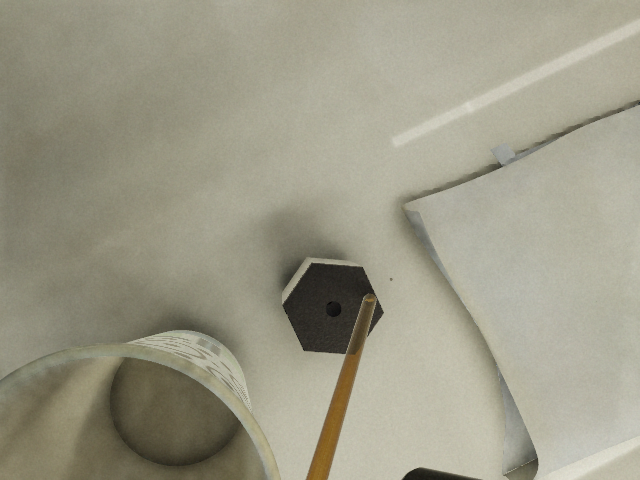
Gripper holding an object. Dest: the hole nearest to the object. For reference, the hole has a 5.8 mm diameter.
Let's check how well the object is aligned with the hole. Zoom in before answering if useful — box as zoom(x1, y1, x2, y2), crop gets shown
zoom(280, 230, 420, 370)
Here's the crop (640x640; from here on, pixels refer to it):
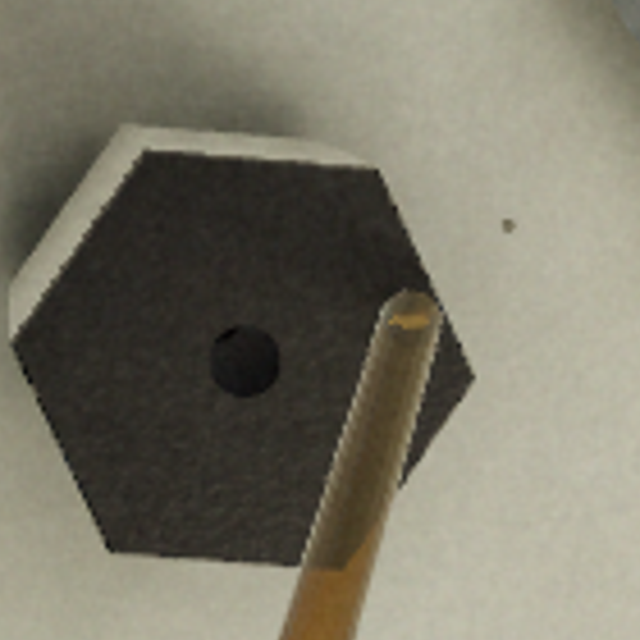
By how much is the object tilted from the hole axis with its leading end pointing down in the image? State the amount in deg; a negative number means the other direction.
-19
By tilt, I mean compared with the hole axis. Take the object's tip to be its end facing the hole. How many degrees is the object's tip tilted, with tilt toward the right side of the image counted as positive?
15°
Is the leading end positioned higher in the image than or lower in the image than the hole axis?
higher
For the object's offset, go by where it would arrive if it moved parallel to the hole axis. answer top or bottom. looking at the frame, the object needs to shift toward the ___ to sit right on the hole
bottom
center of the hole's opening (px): (244, 361)
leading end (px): (412, 314)
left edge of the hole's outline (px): (208, 361)
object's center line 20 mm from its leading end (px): (378, 429)
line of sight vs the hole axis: 9 degrees
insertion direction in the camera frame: [-0.06, -0.01, 1.00]
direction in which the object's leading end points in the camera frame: [0.20, -0.33, 0.92]
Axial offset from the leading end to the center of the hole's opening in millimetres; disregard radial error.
Unclear from nearly end-on: roughly 0 to 10 mm. A side view would help.
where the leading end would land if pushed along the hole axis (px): (405, 309)
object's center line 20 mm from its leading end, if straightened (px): (452, 344)
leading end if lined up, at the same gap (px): (249, 367)
